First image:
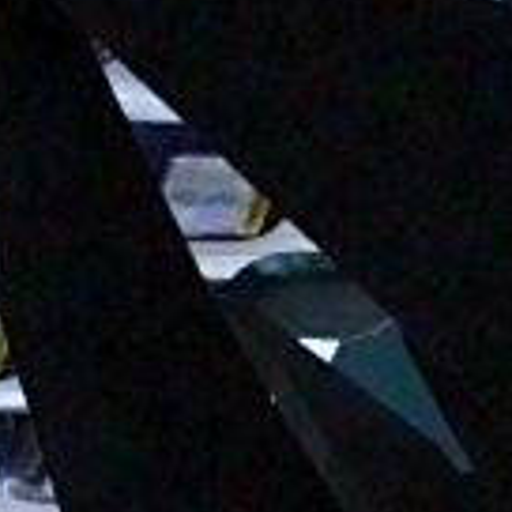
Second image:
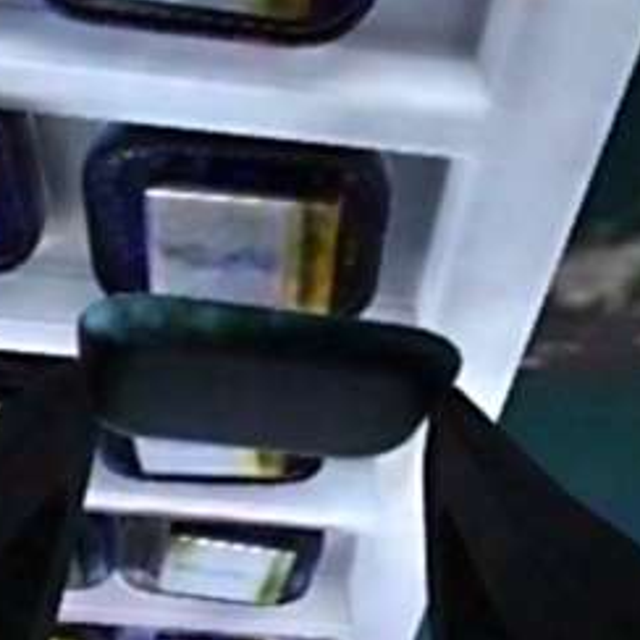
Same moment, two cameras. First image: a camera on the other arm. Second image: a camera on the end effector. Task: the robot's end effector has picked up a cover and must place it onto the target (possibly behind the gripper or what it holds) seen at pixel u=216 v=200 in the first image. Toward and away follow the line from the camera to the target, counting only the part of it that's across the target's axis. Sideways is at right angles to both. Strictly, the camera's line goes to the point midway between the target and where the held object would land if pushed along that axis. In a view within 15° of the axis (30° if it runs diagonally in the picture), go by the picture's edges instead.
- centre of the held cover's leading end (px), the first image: [312, 290]
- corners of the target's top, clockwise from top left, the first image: [171, 161], [289, 160], [260, 238], [144, 239]
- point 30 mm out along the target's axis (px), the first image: [287, 322]
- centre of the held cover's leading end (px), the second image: [263, 378]
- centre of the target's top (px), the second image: [239, 261]
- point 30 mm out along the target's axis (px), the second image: [218, 424]
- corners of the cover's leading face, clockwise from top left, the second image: [74, 281], [487, 333], [398, 447], [81, 414]
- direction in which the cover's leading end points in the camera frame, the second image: [0.03, -0.82, 0.57]
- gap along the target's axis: 27.4 mm
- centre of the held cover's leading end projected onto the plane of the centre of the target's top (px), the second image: [276, 231]
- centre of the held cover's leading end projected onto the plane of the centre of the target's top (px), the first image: [245, 179]

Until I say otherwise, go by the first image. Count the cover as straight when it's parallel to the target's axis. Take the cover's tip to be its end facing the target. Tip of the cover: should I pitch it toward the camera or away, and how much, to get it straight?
Away, 11°

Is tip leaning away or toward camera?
toward

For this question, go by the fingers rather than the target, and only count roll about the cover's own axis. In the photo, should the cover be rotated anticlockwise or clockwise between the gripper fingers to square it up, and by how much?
It should be rotated 8° anticlockwise between the fingers.

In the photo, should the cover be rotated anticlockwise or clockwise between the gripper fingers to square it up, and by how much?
It should be rotated 8° anticlockwise between the fingers.

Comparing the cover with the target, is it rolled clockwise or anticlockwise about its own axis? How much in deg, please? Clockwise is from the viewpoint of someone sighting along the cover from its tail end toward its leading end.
8° clockwise

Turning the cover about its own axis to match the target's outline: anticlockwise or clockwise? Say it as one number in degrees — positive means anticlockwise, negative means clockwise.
8

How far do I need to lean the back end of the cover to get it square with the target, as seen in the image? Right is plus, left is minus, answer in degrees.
8°

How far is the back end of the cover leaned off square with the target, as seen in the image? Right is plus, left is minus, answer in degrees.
-8°

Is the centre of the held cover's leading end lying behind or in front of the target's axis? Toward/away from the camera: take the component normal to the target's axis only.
in front

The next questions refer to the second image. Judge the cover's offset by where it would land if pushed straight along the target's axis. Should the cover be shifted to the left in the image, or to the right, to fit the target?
It should be shifted to the left.

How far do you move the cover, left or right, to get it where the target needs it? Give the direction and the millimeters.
5.1 mm left

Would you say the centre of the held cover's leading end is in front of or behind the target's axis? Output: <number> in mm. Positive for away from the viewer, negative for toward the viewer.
-7.3
